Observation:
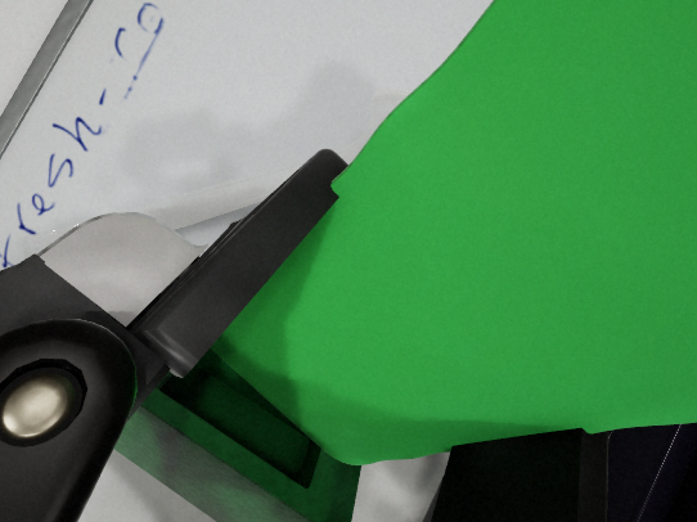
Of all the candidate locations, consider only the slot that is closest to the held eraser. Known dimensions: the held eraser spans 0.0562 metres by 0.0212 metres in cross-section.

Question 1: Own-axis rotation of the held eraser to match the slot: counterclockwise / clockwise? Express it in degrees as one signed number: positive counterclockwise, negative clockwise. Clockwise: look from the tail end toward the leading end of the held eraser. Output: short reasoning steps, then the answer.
Across its leading end, its midline runs from [222, 314] to [346, 425]
Matched to the slot, that would run from [221, 315] to [346, 424]
So it's rolled about 1° clockwise
Final answer: +1
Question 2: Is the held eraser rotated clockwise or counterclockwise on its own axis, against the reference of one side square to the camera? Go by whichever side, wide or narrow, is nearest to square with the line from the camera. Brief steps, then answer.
Across its leading end, its midline runs from [222, 314] to [346, 425]
Square to the camera, that would run from [252, 295] to [324, 460]
So it's rolled about 28° counterclockwise
Final answer: counterclockwise
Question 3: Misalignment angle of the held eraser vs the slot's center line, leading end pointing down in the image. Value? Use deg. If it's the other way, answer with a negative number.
-12
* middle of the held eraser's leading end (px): [285, 370]
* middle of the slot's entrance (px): [244, 402]
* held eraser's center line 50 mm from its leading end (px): [413, 301]
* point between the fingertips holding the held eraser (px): [432, 282]
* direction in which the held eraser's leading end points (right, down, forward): [-0.54, 0.55, 0.64]
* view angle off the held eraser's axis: 34°
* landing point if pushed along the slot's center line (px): [261, 406]
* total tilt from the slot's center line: 16°
